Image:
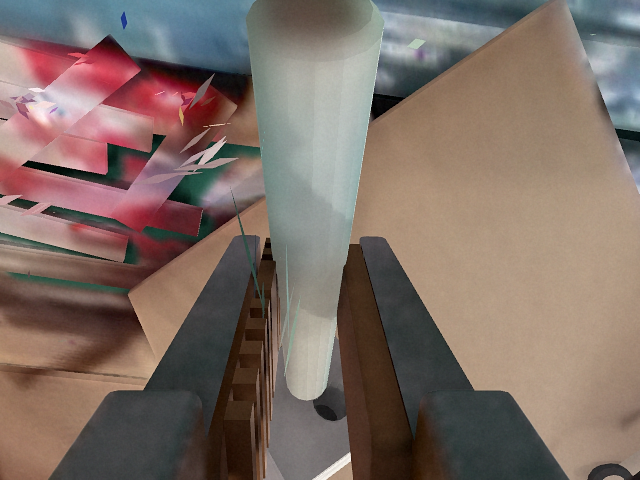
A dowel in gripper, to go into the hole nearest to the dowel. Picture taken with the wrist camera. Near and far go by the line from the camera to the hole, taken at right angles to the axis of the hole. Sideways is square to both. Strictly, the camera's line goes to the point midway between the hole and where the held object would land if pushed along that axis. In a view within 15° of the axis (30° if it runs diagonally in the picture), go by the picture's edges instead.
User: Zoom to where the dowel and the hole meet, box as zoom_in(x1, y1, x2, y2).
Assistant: zoom_in(240, 280, 440, 480)
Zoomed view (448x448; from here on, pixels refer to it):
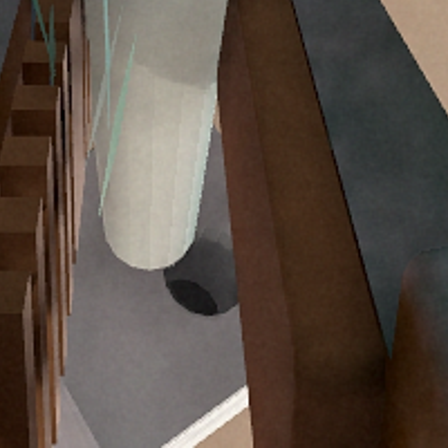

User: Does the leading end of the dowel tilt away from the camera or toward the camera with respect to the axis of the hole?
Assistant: Away

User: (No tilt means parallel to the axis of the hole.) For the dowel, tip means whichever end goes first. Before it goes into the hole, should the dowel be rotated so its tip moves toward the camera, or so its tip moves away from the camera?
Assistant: It should be rotated so its tip moves toward the camera.

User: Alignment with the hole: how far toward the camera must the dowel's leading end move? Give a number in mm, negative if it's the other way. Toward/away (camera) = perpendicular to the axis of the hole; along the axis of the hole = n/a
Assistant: -3.5

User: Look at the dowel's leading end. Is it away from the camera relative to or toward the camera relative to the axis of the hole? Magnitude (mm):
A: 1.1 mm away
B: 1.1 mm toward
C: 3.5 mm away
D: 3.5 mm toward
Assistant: D

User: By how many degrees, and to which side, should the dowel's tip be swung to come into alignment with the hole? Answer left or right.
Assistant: 4 degrees, left

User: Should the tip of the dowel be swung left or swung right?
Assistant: It should be swung left.
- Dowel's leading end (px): (149, 224)
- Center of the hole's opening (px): (206, 270)
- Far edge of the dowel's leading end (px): (168, 182)
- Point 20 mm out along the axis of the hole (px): (236, 212)
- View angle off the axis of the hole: 20°
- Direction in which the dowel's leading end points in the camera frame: [-0.03, 0.55, 0.84]
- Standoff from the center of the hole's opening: 15.0 mm
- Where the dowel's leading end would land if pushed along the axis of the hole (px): (135, 266)
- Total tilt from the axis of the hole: 8°
